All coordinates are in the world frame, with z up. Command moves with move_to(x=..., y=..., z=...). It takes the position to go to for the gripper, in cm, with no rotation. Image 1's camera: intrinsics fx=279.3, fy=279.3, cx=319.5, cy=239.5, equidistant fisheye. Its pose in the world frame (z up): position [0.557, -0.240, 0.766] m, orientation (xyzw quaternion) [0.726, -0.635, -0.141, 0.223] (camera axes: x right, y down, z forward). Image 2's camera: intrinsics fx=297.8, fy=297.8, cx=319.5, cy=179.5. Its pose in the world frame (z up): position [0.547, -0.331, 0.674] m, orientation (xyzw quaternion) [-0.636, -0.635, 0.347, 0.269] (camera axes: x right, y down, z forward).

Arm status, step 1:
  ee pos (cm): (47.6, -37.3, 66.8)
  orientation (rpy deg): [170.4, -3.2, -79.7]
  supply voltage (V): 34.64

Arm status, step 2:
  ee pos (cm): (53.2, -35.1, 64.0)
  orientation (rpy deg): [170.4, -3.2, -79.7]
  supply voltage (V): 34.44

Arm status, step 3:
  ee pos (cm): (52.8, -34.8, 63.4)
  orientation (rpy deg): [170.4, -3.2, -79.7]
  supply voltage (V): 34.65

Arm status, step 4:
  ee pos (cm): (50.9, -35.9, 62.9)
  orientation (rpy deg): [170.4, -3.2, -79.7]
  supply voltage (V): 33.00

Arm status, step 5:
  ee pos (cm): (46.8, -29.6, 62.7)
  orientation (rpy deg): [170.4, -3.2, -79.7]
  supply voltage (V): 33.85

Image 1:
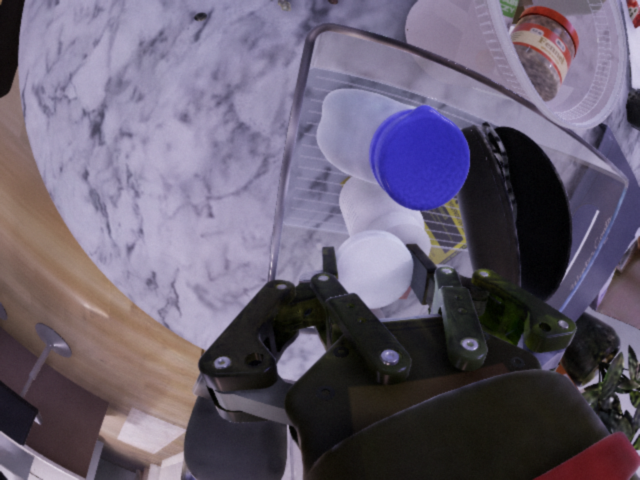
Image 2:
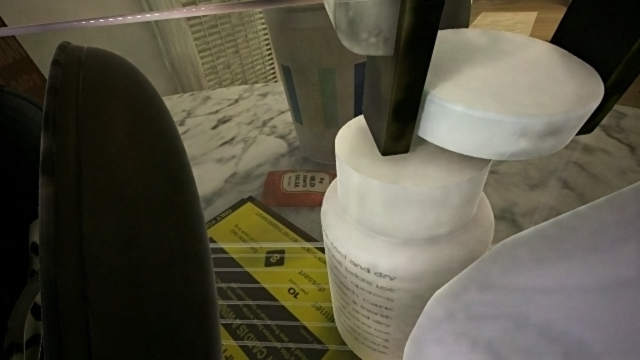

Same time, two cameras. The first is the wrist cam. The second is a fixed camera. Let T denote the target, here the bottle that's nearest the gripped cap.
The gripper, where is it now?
(46.8, -29.6, 62.7)
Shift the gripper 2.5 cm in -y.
move_to(x=46.8, y=-32.1, z=62.7)
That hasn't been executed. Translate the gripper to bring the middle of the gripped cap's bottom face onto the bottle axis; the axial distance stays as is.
move_to(x=47.6, y=-31.5, z=62.7)
